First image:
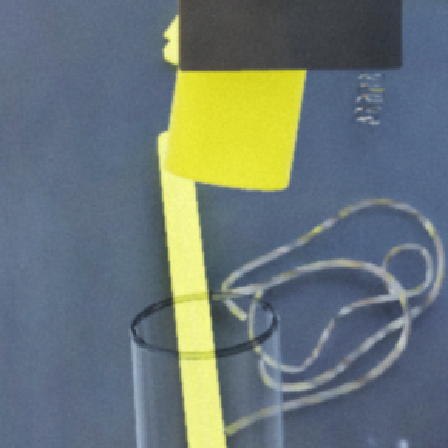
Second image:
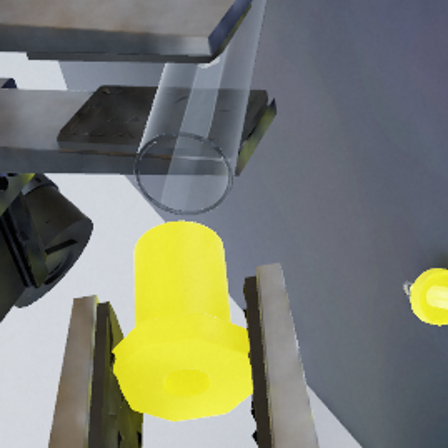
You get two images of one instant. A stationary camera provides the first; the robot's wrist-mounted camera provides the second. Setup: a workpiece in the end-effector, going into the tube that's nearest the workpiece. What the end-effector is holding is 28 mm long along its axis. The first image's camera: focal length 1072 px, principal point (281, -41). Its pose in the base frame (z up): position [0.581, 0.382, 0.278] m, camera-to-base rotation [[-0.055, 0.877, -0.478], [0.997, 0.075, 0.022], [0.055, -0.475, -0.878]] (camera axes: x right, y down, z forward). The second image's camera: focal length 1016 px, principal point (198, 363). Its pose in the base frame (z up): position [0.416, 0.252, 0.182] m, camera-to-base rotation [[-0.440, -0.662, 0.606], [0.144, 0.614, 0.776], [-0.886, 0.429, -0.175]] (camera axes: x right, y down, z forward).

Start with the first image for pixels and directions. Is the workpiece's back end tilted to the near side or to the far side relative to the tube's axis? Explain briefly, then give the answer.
If it were straight, the workpiece would be seen about 74° from end-on
It's seen about 83° from end-on
Its back end leans 83 - 74 = 9° to the far side, so its leading end points to the near side
So: Far side
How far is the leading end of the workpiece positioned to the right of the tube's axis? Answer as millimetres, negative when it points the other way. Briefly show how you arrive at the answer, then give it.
Leading end at (225, 178), tube at (204, 320)
Gap along the axis ≈ 17.8 mm
Pushed straight in, it lands at (232, 315)
Its miss has a component of 27.7 px right
Scale that way ≈ 7.87 px/mm
Offset = 27.7 / 7.87 = 3.5 mm
So: 3.5
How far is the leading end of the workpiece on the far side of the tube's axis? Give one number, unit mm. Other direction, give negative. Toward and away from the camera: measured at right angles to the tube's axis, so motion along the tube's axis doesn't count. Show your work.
The first image: leading end at (225, 178), tube at (204, 320)
The second image: leading end at (178, 250), tube at (183, 176)
Let g be the gap along the axis, d the offset away from the first image's camera, and s the offset to the right in the first image
s ≈ 3.5 mm
In the first image it looks 16.8 mm out along the axis: 0.92 g + 0.39 d - 0.01 s = 16.8
In the second image it looks 2.4 mm across the axis (right is positive): 0.92 d + 0.39 s = 2.4
Solving: g = 17.8 mm, d = 1.1 mm
So: 1.1
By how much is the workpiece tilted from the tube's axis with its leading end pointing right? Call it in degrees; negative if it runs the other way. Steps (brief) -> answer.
Leading end at (225, 178)
10 mm back along its center line: (237, 100)
If it were straight, that would be at (221, 101)
The difference has a component of 15.9 px right
At about 7.9 px/mm, that's 15.9 / 7.9 = 2.0 mm
Its back end leans asin(2.0 / 10) = 12° that way, so its leading end points left
So: -12
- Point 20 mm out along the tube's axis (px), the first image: (196, 166)
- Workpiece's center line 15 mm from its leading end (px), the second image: (182, 317)
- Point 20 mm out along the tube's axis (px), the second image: (166, 242)
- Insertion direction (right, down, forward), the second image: [0.13, -0.71, 0.69]
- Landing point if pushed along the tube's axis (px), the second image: (192, 191)
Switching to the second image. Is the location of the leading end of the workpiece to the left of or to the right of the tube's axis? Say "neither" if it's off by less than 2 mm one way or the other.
Right
